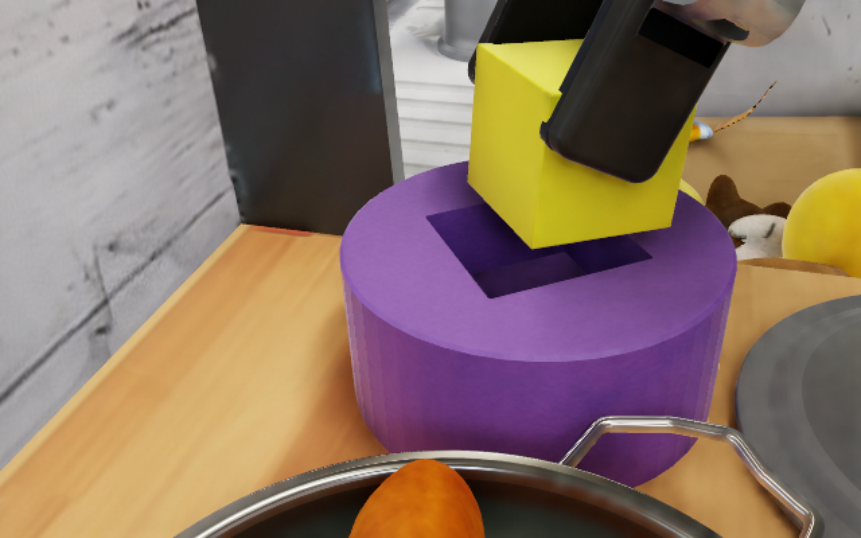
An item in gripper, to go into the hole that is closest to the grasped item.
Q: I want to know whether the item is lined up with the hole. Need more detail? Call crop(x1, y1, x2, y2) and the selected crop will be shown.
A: crop(310, 0, 790, 480)
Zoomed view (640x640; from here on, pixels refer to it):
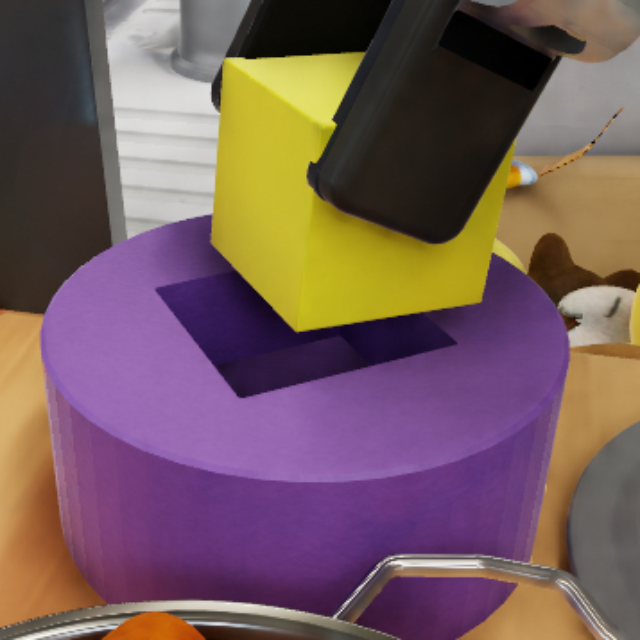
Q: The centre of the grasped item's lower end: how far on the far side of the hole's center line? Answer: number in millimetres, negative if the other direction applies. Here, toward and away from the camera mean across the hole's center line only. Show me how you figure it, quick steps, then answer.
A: Bottom at (340, 271), hole at (298, 314)
Gap along the axis ≈ 6.0 mm
Pushed straight in, it lands at (338, 306)
Its miss has a component of 9.5 px further from the camera
Scale that way ≈ 3.38 px/mm
Offset = 9.5 / 3.38 = 2.8 mm
So: 2.8
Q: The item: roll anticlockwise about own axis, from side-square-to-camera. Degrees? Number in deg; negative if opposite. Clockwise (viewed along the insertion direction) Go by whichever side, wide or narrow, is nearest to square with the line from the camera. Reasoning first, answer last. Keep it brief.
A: Across its bottom, its midline runs from (249, 285) to (426, 258)
Square to the camera, that would run from (241, 259) to (442, 284)
So it's rolled about 32° anticlockwise
So: 32
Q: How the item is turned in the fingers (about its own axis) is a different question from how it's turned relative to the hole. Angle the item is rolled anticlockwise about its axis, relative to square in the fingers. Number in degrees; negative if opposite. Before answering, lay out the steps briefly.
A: Across its bottom, its midline runs from (249, 285) to (426, 258)
Square in the fingers, that would run from (249, 284) to (426, 258)
So it's rolled about 0°
So: 0
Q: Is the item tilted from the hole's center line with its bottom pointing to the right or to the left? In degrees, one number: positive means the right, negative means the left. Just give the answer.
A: -4
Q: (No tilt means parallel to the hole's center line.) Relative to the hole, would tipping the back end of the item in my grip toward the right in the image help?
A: No
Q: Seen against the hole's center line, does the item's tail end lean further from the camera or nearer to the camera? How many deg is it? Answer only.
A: further, 2°
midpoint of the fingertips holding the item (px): (327, 176)
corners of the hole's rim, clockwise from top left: (153, 288), (345, 246), (458, 344), (238, 399)
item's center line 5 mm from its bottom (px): (344, 240)
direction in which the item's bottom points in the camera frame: [-0.04, 0.85, 0.52]
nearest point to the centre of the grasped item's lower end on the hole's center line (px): (299, 279)
